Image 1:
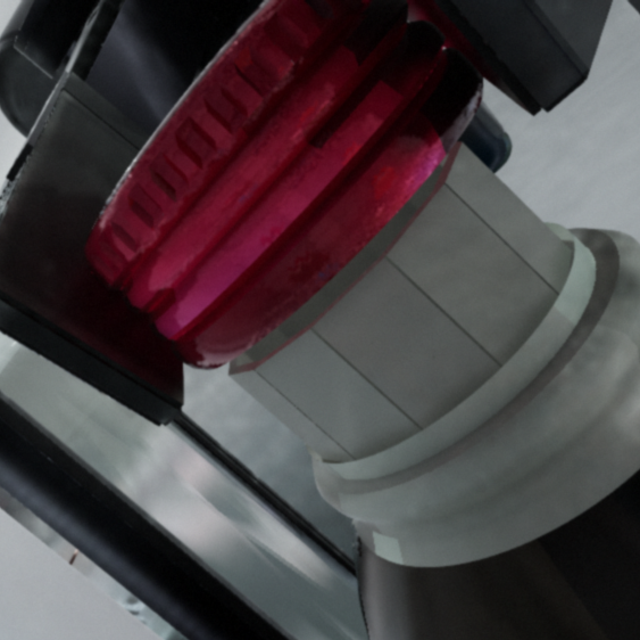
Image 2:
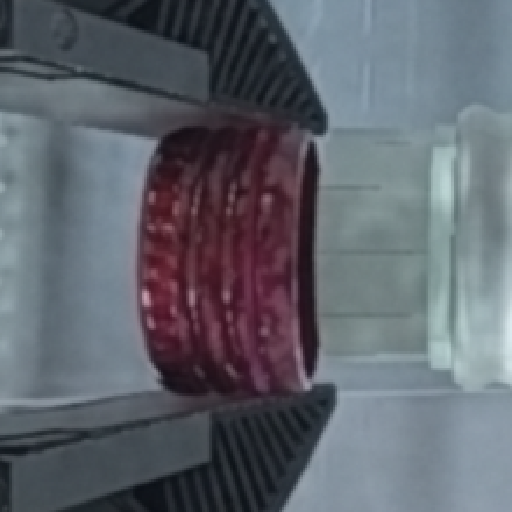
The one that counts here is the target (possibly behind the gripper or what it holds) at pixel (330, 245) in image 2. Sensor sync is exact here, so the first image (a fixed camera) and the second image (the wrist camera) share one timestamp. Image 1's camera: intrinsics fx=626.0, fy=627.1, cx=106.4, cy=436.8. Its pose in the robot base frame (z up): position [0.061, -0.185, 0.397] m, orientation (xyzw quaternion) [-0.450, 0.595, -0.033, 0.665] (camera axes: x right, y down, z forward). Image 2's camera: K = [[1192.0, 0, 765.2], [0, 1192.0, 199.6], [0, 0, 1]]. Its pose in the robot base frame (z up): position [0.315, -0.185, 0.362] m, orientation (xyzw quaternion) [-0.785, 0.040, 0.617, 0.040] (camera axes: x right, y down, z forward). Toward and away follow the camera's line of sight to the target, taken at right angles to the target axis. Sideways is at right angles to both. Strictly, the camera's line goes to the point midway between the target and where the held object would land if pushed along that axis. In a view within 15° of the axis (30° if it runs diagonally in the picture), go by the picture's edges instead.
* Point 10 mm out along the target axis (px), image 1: [264, 204]
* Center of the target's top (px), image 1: [328, 264]
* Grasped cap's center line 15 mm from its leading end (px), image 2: [199, 260]
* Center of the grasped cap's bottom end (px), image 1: [323, 244]
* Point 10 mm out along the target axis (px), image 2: [254, 245]
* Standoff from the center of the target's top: 2.6 mm
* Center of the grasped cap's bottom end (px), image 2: [313, 259]
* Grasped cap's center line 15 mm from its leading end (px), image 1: [221, 144]

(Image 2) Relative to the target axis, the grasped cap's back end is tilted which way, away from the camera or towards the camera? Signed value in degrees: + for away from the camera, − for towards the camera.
-1
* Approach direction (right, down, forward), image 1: [0.76, 0.64, 0.11]
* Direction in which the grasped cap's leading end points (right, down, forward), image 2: [0.97, 0.00, 0.26]
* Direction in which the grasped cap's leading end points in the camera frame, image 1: [0.74, 0.66, 0.10]
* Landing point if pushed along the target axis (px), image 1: [341, 260]

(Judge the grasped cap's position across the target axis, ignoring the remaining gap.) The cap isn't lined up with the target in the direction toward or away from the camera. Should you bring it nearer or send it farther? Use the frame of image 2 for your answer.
Nearer

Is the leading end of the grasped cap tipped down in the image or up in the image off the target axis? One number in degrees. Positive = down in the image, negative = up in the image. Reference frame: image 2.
-1
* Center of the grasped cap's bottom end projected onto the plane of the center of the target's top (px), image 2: [333, 259]

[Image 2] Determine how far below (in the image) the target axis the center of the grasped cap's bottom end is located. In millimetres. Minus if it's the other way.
2.0
